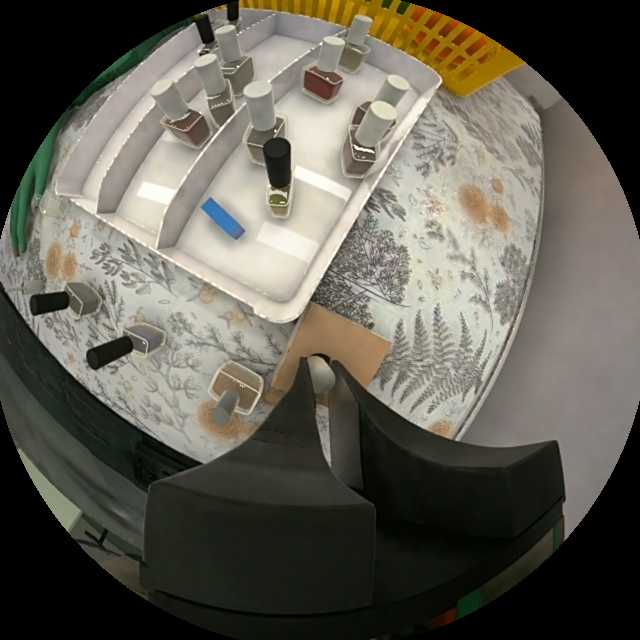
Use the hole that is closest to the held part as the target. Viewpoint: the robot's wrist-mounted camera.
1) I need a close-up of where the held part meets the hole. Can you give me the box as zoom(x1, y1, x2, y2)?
zoom(270, 330, 370, 430)
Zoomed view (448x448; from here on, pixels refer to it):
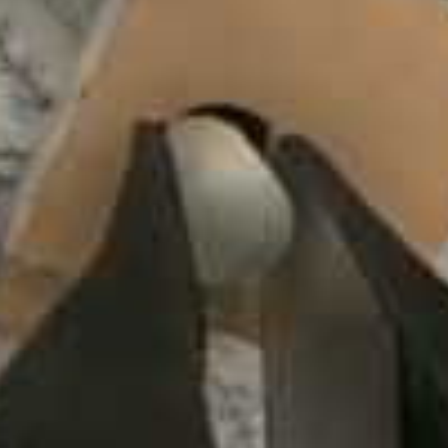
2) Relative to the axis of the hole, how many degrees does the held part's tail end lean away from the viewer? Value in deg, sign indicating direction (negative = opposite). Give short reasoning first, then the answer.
If it were straight, the held part would be seen about 23° from end-on
It's seen about 15° from end-on
Its tail end leans 23 - 15 = 8° toward the viewer, so its leading end points away from the viewer
=> -8
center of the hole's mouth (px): (216, 171)
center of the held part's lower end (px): (200, 169)
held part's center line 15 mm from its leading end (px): (213, 196)
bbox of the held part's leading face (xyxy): [146, 117, 252, 220]
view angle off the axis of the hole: 23°
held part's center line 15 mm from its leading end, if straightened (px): (212, 213)
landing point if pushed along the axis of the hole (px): (199, 165)
